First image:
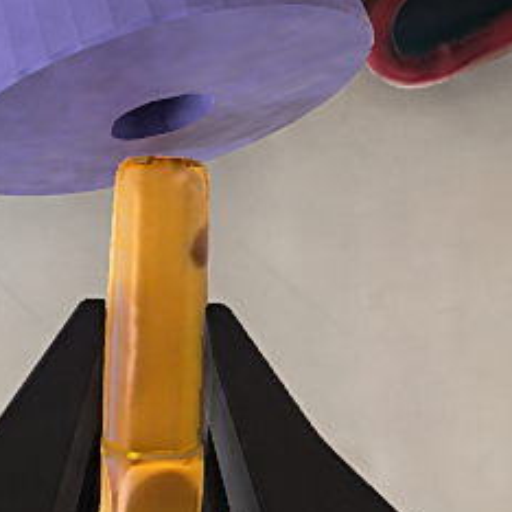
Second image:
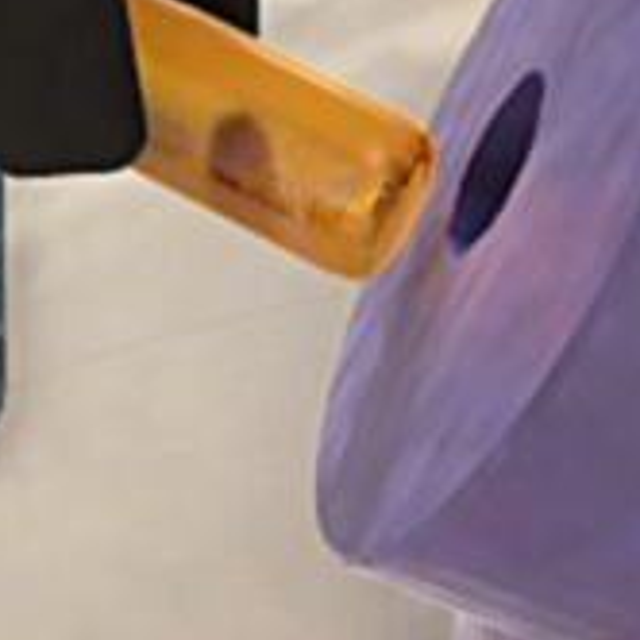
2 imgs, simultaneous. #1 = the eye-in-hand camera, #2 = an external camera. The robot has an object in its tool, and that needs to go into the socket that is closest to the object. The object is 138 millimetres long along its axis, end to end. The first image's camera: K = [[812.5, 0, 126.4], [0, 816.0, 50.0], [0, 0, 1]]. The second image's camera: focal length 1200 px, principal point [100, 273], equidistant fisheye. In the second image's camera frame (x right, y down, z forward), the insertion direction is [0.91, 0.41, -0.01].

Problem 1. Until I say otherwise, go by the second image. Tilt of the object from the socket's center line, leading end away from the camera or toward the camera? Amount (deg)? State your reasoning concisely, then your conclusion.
If it were straight, the object would be seen about 78° from end-on
It's seen about 102° from end-on
Its back end leans 102 - 78 = 24° away from the camera, so its leading end points toward the camera
=> 24° toward

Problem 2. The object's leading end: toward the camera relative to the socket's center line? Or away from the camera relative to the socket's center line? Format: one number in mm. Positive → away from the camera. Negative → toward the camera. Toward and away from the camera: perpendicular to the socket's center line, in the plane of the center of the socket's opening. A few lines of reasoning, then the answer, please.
The second image: leading end at [408, 216], socket at [494, 164]
The first image: leading end at [163, 156], socket at [161, 117]
Let g be the gap along the axis, d the offset away from the second image's camera, and s the offset downward in the second image
s ≈ 5.7 mm
In the second image it looks 3.9 mm out along the axis: 0.97 g + 0.25 d - 0.01 s = 3.9
In the first image it looks -1.3 mm across the axis (right is positive): -0.79 d + 0.62 s = -1.3
Solving: g = 2.5 mm, d = 6.1 mm
=> 6.1

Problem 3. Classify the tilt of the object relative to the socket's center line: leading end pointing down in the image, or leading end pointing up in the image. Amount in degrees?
2° down

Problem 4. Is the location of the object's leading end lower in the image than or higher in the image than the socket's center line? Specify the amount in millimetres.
5.7 mm lower

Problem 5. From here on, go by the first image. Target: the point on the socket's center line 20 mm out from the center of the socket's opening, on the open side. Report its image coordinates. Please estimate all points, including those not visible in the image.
[210, 276]

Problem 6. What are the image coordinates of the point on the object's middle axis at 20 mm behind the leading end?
[157, 313]

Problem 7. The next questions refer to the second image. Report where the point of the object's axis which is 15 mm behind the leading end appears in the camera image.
[232, 125]

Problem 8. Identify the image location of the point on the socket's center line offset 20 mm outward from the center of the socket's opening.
[216, 34]

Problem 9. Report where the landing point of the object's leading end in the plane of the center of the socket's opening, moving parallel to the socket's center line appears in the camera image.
[439, 231]

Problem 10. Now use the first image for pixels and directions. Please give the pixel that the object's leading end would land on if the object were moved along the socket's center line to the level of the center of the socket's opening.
[158, 139]

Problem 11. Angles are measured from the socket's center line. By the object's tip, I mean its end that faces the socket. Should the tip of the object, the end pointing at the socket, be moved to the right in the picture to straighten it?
No

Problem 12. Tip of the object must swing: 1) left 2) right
1
